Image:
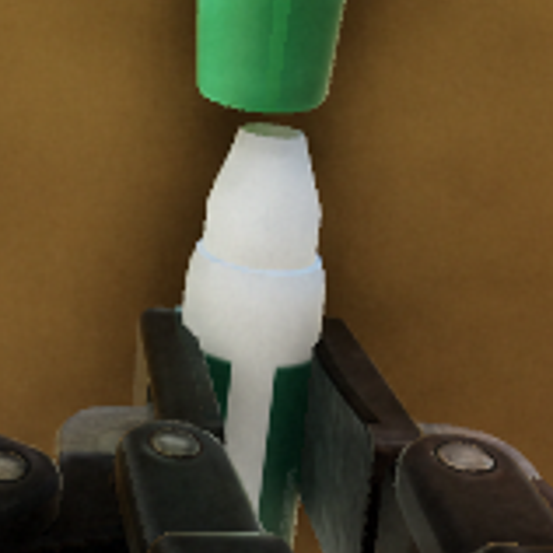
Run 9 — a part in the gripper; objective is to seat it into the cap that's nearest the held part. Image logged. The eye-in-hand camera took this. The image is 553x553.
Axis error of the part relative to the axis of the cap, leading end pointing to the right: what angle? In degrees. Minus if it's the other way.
1
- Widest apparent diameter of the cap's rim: 117 px
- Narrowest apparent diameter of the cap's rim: 37 px
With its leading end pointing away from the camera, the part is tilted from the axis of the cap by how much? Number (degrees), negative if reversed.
8
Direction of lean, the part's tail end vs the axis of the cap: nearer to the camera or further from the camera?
Nearer
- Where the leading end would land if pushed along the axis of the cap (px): (276, 93)
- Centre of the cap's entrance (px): (261, 91)
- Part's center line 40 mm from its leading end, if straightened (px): (245, 398)
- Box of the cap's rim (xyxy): [203, 73, 319, 111]
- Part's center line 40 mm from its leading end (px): (239, 419)
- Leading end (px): (272, 131)
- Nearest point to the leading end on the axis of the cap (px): (257, 128)
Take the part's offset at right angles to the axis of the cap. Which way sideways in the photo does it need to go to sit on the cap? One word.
left
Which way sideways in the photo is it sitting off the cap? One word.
right
